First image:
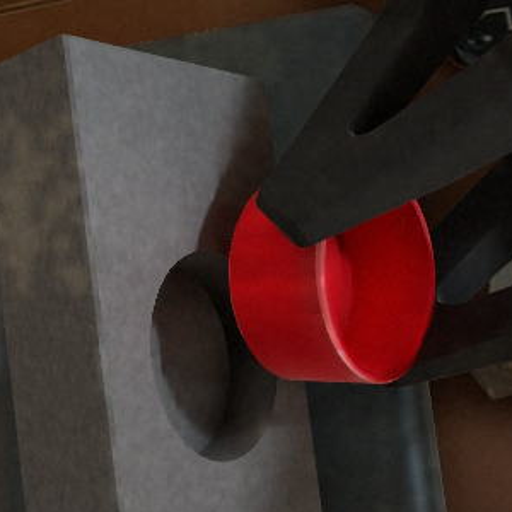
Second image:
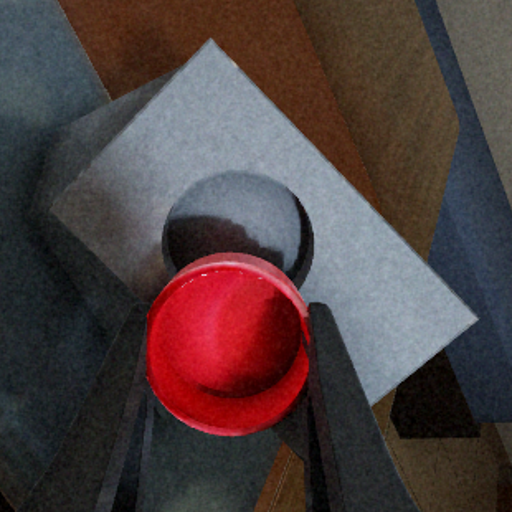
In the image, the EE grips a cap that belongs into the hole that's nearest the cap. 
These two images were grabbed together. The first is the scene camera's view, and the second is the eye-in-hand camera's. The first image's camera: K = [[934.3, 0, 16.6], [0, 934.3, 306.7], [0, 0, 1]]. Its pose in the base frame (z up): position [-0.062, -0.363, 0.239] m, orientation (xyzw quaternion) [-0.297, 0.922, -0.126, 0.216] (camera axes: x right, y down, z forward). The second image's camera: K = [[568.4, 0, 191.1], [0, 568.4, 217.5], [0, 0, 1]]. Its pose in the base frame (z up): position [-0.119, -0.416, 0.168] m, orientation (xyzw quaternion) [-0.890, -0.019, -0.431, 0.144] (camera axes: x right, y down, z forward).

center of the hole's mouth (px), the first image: (218, 354)
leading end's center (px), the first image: (287, 280)
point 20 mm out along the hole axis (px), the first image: (343, 341)
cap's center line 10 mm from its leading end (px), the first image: (346, 275)
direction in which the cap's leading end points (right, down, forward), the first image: [-0.63, 0.05, 0.78]
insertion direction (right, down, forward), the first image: [-0.67, 0.13, 0.73]
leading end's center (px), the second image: (231, 327)
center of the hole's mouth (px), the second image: (237, 246)
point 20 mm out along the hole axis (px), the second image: (236, 272)
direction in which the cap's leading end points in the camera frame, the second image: [0.09, -0.08, 0.99]
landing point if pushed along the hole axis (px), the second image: (231, 316)
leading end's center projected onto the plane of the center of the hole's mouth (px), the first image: (252, 285)

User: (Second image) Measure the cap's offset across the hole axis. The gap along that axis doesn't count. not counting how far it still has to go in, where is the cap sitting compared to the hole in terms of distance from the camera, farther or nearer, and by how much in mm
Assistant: farther, 15.3 mm

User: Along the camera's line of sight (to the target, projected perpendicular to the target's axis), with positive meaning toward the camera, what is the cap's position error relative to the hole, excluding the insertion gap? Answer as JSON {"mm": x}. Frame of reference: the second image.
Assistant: {"mm": -15.3}

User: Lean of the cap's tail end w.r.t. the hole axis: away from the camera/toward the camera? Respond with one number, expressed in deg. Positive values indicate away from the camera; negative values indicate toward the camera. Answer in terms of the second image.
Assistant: -6

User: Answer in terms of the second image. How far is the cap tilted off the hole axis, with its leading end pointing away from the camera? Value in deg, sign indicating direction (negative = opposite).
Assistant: 6
